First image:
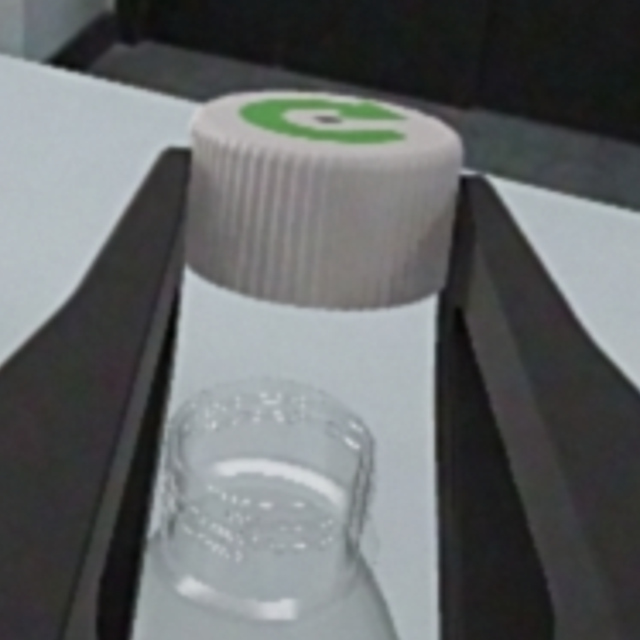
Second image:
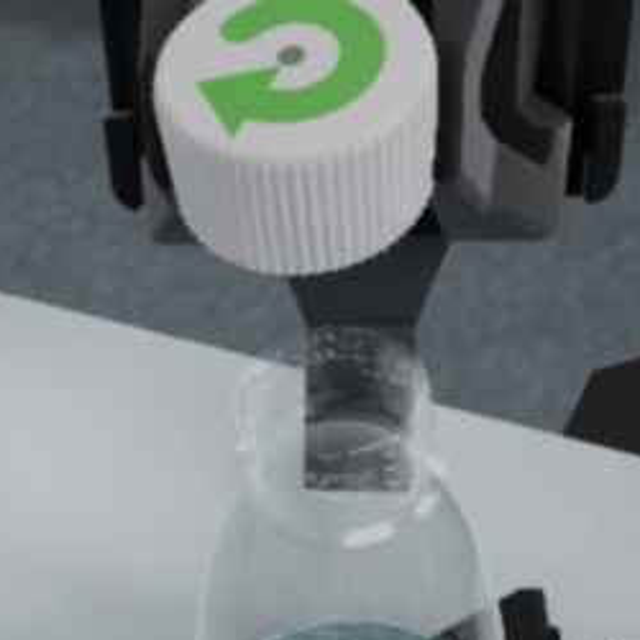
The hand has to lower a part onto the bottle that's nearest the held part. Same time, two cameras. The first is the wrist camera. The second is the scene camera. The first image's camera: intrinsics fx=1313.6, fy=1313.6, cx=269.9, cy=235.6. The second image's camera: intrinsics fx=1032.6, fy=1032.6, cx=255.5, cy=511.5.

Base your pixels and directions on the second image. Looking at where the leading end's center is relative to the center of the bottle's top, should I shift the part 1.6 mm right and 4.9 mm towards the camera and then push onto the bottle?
No. Swing the part's tail end 12° away from the camera, pivoting on its leading end. Then make that move, and push it straight on.
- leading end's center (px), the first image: (313, 260)
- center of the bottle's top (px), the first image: (271, 438)
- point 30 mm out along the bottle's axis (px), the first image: (293, 245)
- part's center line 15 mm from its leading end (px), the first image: (326, 136)
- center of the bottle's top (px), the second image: (331, 387)
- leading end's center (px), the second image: (304, 175)
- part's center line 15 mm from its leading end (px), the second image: (292, 71)
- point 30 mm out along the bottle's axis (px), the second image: (319, 202)
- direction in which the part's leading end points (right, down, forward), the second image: [0.13, 0.46, 0.88]
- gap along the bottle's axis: 30.8 mm
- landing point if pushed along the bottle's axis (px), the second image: (318, 365)
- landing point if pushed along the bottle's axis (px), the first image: (287, 463)
